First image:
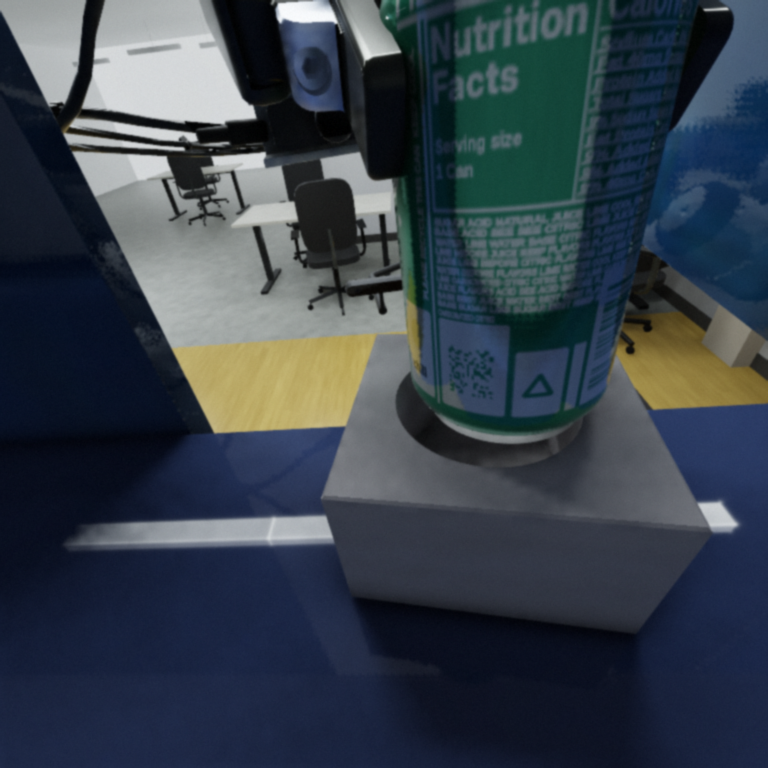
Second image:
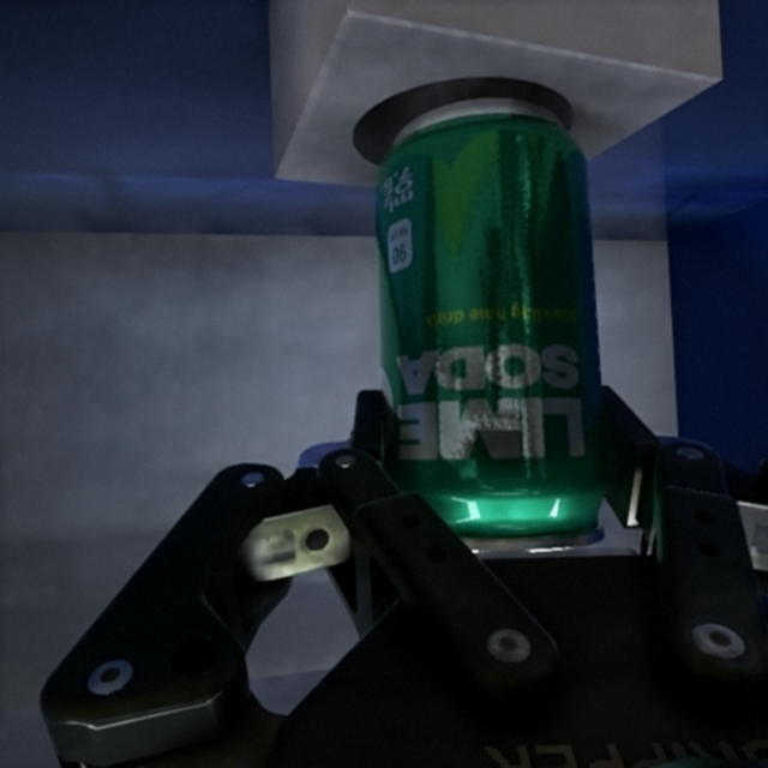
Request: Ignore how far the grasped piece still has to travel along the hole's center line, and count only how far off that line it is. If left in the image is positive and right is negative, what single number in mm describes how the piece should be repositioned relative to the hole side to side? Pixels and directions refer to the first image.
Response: +5 mm

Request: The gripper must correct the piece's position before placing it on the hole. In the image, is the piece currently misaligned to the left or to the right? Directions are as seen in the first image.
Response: To the right

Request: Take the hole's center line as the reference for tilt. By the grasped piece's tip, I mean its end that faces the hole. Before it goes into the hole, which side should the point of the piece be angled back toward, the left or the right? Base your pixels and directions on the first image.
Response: It should be angled back toward the left.

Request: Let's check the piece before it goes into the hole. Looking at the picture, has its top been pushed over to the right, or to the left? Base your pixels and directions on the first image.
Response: Left

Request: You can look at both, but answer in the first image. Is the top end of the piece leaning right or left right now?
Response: Left

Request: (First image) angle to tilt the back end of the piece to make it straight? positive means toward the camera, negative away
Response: +3.8°

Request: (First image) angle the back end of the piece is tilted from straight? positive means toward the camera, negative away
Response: -3.8°
